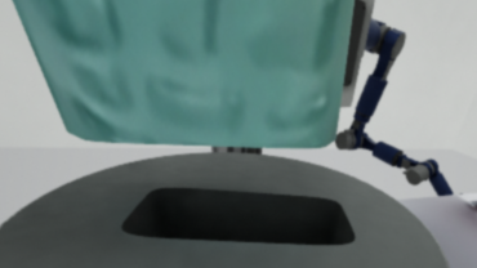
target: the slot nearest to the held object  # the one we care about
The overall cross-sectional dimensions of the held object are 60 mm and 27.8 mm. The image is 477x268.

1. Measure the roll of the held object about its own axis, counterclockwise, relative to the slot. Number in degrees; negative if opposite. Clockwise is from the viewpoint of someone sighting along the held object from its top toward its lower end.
-1

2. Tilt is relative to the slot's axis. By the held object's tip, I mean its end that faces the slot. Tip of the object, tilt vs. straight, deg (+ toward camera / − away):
-2°

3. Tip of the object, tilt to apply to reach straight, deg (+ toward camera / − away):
2°

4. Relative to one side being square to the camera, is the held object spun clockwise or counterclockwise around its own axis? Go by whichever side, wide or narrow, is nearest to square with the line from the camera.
clockwise

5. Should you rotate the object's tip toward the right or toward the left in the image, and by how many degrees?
Toward the left, 4°

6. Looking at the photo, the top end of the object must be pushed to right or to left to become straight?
right

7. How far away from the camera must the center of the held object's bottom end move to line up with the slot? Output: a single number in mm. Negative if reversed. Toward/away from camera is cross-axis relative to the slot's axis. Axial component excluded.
-5.4

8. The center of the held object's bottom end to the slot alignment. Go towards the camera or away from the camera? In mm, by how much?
5.4 mm towards
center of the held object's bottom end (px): (216, 130)
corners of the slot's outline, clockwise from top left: (155, 185), (338, 198), (360, 247), (111, 235)
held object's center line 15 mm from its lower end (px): (208, 63)
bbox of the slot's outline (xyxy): [111, 185, 360, 247]
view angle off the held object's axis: 74°
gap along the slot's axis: 21.7 mm
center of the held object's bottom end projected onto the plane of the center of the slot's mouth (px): (219, 204)
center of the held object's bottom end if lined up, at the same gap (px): (250, 138)
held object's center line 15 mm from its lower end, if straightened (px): (213, 63)
